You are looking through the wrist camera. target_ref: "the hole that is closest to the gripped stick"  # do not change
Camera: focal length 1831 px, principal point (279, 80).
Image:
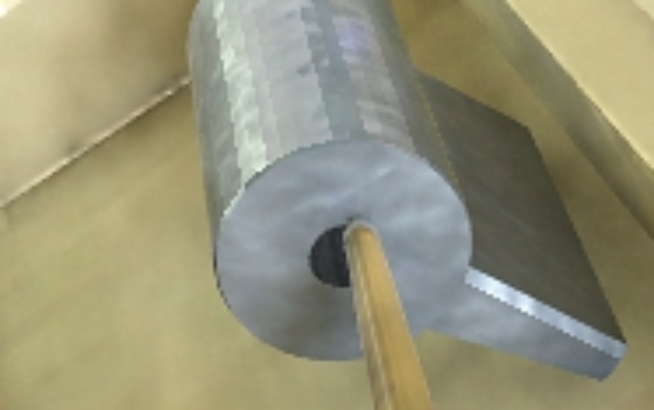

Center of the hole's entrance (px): (344, 256)
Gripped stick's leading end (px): (360, 234)
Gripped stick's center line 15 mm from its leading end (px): (381, 322)
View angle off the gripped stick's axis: 32°
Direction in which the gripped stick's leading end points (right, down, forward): [-0.09, -0.45, 0.89]
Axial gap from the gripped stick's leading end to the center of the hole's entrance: 2.6 mm
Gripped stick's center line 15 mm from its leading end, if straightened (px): (383, 324)
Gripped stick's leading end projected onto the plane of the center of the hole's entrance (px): (356, 220)

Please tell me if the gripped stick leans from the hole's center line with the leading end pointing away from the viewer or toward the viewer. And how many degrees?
Away, 1°

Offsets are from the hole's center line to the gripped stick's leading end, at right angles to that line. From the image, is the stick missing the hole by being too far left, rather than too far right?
No

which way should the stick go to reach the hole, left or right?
left

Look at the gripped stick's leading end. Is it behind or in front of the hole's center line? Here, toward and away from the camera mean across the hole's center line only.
In front

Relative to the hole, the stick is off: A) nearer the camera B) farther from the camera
A
